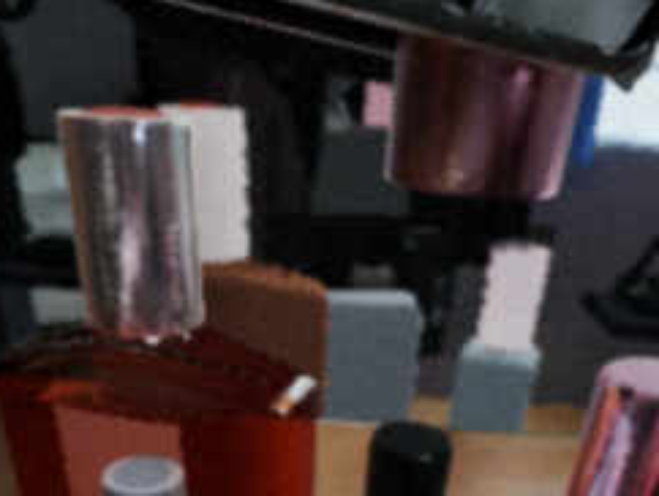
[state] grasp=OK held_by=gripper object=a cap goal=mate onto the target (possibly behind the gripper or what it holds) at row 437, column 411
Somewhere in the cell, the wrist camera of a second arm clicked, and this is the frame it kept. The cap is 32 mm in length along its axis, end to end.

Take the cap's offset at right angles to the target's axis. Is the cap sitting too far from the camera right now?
Yes
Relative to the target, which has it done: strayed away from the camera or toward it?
away
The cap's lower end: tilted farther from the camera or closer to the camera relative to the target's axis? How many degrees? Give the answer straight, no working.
Farther, 1°
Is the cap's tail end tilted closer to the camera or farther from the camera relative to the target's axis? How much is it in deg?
Closer, 1°
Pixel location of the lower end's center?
(470, 184)
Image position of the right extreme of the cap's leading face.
(558, 192)
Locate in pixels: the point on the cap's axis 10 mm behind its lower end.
(487, 76)
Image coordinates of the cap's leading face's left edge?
(385, 177)
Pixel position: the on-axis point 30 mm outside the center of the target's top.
(445, 193)
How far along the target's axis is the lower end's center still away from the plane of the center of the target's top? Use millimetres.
31 mm
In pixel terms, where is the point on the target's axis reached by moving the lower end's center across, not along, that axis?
(446, 184)
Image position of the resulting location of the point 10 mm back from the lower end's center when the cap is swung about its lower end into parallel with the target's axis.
(487, 76)
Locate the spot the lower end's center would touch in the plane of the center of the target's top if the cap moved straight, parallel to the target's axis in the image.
(431, 434)
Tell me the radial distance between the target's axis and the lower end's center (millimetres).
3 mm
